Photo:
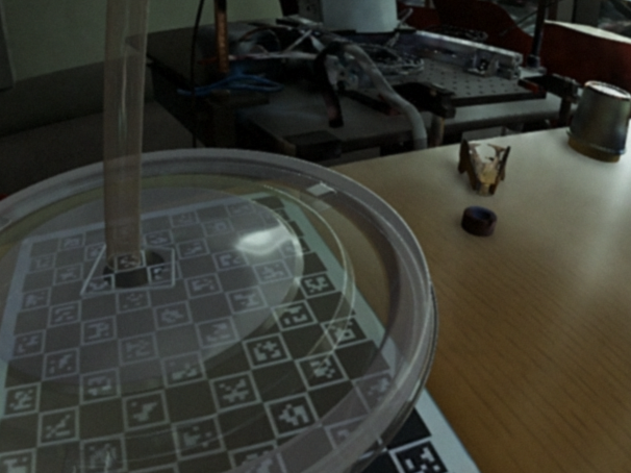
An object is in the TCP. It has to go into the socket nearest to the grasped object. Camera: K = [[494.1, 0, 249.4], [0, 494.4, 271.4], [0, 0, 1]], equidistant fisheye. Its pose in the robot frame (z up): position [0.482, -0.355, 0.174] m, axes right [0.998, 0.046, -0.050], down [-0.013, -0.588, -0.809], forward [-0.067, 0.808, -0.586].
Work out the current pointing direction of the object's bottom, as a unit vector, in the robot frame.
[-0.17, -0.04, -0.99]

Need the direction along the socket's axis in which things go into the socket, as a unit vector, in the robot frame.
[0.00, 0.00, -1.00]

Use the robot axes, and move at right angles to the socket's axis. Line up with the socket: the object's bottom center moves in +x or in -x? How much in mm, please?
0.1 mm -x

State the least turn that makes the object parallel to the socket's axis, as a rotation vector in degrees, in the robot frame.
[3, -10, 0]

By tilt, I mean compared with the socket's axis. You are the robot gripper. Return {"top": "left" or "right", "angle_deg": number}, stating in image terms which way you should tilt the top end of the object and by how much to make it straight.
{"top": "left", "angle_deg": 10}

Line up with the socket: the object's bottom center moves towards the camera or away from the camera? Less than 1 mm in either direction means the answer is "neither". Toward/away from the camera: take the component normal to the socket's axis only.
neither

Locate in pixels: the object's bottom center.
(123, 262)

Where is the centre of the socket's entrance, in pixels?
(124, 265)

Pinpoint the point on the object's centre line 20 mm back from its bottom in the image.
(122, 152)

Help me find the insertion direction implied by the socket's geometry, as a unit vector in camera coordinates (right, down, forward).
[0.05, 0.81, 0.59]

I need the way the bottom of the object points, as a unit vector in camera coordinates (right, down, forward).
[-0.12, 0.83, 0.55]

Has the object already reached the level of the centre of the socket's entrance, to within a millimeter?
yes

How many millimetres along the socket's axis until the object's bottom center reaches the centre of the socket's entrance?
0.7 mm

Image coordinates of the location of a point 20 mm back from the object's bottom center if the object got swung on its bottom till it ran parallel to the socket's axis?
(100, 154)

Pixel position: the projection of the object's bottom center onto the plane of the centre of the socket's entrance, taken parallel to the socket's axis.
(124, 265)
